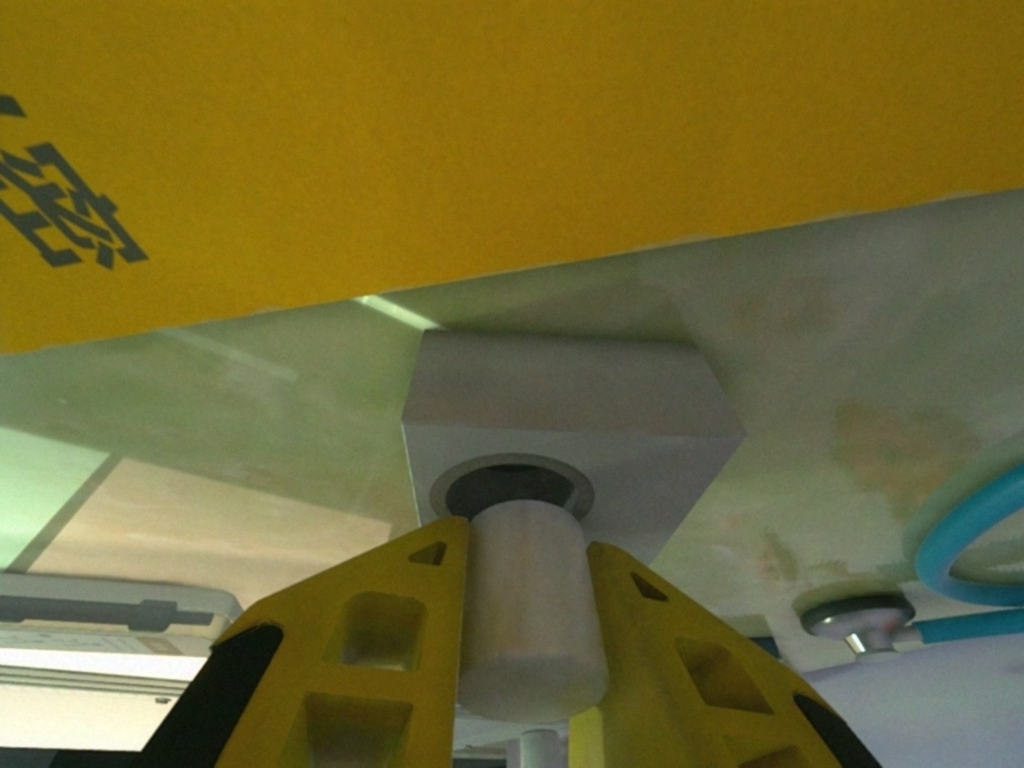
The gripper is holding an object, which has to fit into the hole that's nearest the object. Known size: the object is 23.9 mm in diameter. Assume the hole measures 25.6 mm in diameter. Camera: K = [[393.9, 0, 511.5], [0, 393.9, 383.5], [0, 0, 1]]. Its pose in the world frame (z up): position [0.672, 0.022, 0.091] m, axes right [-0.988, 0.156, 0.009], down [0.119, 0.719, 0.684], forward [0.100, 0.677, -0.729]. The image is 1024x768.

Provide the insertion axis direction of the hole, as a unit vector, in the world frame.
[0.00, 0.00, -1.00]
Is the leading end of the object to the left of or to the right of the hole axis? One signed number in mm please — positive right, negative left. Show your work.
Leading end at (523, 540), hole at (512, 502)
Gap along the axis ≈ 3.1 mm
Pushed straight in, it lands at (523, 526)
Its miss has a component of 10.4 px right
Scale that way ≈ 4.99 px/mm
Offset = 10.4 / 4.99 = 2.1 mm
So: 2.1
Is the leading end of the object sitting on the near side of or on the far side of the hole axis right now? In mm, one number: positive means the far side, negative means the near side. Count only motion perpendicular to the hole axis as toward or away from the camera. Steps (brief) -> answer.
Leading end at (523, 540), hole at (512, 502)
Gap along the axis ≈ 3.1 mm
Pushed straight in, it lands at (523, 526)
Its miss has a component of 23.6 px to the far side
Scale that way ≈ 2.5 px/mm
Offset = 23.6 / 2.5 = 9.4 mm
So: 9.4
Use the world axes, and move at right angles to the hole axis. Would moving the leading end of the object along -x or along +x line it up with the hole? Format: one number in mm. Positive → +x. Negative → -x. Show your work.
Move right ≈ -2.1 mm, along [-0.99, 0.14, 0.00]
Move to the far side ≈ -9.4 mm, along [0.14, 0.99, 0.00]
x: -2.1 × -0.99 + -9.4 × 0.14 = 0.8 mm
So: 0.8
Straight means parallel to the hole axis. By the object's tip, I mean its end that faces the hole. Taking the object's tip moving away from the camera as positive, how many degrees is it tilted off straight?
11°
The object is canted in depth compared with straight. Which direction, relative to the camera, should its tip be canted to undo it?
Toward the camera
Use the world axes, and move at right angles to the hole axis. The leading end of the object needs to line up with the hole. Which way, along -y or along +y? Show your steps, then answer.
Move right ≈ -2.1 mm, along [-0.99, 0.14, 0.00]
Move to the far side ≈ -9.4 mm, along [0.14, 0.99, 0.00]
y: -2.1 × 0.14 + -9.4 × 0.99 = -9.6 mm
So: -y
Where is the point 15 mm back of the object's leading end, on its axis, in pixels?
(526, 617)
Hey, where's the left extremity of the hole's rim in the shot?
(445, 504)
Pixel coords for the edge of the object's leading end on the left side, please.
(464, 542)
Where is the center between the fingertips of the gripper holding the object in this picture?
(522, 545)
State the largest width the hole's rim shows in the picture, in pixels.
133
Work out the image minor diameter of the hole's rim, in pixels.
70
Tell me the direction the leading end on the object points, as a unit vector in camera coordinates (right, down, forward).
[-0.01, -0.53, 0.85]
